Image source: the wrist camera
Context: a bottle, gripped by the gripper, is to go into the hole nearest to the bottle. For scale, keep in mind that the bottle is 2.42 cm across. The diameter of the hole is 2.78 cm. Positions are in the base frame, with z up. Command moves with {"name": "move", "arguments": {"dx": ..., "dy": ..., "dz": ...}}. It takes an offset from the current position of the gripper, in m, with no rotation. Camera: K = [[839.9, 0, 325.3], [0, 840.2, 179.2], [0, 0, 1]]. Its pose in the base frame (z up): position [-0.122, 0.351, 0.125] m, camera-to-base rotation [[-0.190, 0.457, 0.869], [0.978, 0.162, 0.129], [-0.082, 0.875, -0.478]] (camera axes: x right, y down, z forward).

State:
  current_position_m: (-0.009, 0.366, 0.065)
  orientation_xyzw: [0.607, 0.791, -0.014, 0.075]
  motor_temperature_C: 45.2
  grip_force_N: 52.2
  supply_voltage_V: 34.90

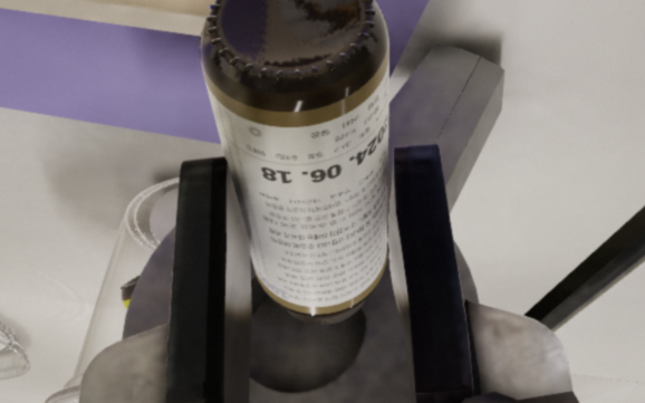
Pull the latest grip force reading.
52.2 N

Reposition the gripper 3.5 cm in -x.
{"name": "move", "arguments": {"dx": -0.035, "dy": 0.000, "dz": 0.000}}

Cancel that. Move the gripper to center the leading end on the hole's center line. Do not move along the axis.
{"name": "move", "arguments": {"dx": 0.002, "dy": -0.006, "dz": 0.005}}
